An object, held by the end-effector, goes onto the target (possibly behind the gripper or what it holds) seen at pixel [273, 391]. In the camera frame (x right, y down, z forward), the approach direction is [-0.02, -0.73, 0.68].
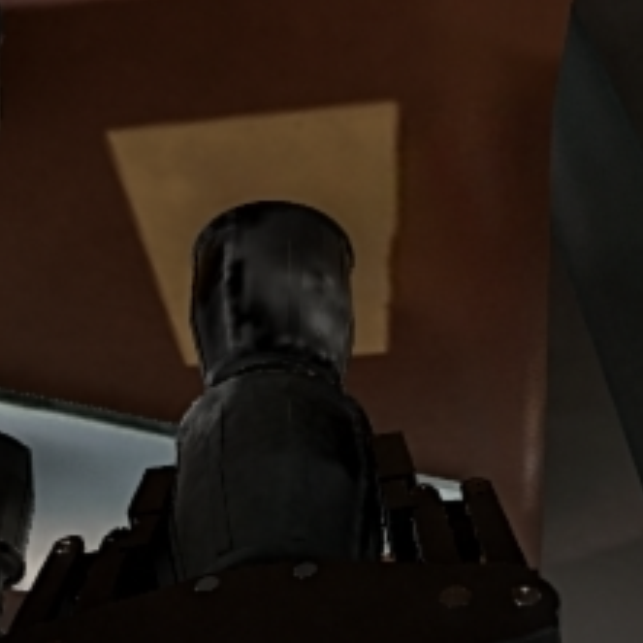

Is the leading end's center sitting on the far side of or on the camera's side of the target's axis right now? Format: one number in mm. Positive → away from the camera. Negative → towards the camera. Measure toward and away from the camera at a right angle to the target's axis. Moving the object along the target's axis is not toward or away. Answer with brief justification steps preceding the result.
Leading end at (276, 450), target at (273, 391)
Gap along the axis ≈ 19.6 mm
Pushed straight on, it lands at (275, 381)
Its miss has a component of 9.8 px towards the camera
Scale that way ≈ 2.32 px/mm
Offset = 9.8 / 2.32 = 4.2 mm
So: -4.2

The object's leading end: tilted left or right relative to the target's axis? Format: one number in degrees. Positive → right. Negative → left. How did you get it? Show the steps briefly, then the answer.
Leading end at (276, 450)
30 mm back along its center line: (278, 549)
If it were straight, that would be at (276, 575)
The difference has a component of 1.9 px right
At about 4.85 px/mm, that's 1.9 / 4.85 = 0.4 mm
Its tail end leans asin(0.4 / 30) = 1° that way, so its leading end points left
So: -1

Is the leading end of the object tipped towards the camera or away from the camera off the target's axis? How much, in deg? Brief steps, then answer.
If it were straight, the object would be seen about 59° from end-on
It's seen about 41° from end-on
Its tail end leans 59 - 41 = 18° towards the camera, so its leading end points away from the camera
So: Away, 18°

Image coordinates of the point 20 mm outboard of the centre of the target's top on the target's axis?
(273, 461)

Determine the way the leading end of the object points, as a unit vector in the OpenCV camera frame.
[-0.04, -0.48, 0.88]
